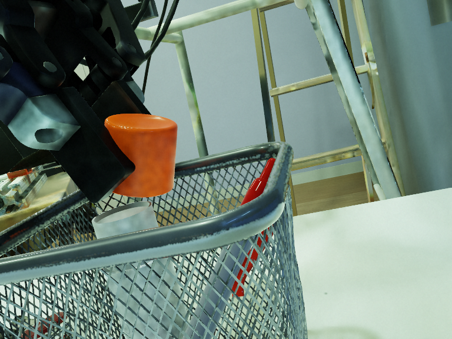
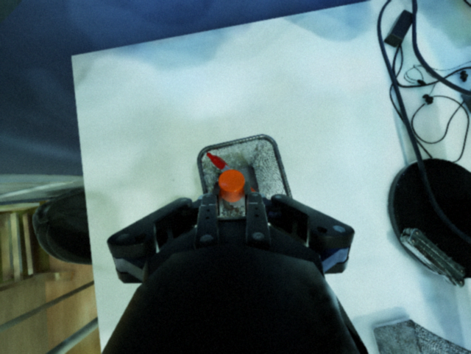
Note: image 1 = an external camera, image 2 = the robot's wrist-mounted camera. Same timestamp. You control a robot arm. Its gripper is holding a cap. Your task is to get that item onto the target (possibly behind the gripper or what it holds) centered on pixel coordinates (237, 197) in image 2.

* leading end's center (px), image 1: (138, 184)
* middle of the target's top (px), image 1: (121, 211)
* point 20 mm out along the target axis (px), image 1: (106, 162)
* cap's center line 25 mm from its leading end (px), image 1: (141, 121)
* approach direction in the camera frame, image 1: [0.25, 0.95, 0.19]
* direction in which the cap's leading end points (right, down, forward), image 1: [-0.11, 0.94, 0.32]
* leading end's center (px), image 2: (232, 191)
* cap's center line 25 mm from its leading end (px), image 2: (231, 180)
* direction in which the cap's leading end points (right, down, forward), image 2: [0.01, 0.52, 0.85]
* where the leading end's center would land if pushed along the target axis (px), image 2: (232, 191)
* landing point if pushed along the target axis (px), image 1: (144, 204)
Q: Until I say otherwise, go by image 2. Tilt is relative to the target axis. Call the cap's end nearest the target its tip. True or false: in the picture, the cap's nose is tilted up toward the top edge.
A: False
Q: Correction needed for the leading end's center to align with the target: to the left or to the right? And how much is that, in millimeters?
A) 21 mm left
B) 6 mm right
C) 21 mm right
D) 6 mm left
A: B
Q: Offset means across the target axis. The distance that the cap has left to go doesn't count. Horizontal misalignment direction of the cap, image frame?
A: left
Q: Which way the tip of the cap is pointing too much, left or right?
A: It points too much to the right.
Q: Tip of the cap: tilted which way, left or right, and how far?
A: 2° to the right
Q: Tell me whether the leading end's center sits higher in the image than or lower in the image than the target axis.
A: higher
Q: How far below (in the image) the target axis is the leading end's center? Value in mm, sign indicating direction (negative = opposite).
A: -7
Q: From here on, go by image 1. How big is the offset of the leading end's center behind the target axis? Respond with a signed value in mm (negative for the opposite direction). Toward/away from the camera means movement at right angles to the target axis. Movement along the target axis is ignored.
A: 0
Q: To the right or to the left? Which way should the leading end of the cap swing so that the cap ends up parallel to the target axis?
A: right
